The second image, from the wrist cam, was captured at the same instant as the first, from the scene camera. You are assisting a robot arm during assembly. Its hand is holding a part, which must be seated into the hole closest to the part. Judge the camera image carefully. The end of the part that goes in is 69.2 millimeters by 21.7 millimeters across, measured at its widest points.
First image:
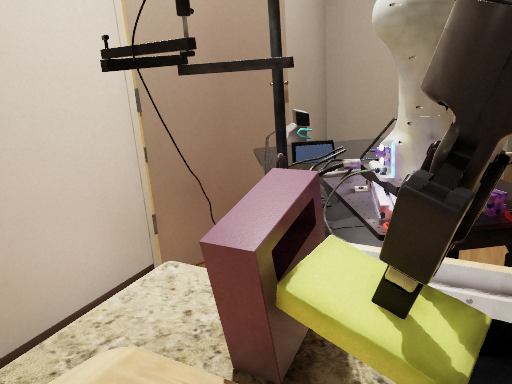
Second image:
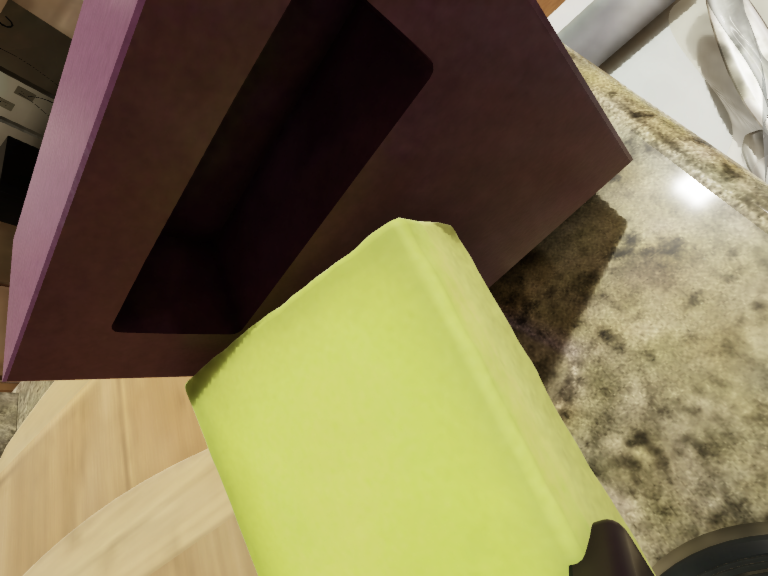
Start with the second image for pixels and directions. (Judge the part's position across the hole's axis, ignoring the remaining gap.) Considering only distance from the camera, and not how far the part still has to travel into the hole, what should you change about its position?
Move it closer to the camera
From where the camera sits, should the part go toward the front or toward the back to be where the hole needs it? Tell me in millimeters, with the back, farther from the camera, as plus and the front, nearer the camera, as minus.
-20.5 mm
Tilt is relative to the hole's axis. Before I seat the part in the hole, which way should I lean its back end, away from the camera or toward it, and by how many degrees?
Toward the camera, by 18 degrees.
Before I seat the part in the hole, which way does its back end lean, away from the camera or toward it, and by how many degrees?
Away from the camera, by 18 degrees.
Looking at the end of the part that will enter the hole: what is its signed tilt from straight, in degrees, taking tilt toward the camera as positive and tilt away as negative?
18°
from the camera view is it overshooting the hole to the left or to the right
to the right
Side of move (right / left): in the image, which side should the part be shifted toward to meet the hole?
Left
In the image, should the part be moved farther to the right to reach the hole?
No
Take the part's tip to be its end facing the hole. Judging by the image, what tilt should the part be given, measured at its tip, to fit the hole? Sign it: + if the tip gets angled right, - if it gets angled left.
3°
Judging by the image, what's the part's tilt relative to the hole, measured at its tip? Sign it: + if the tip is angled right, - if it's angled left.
-3°
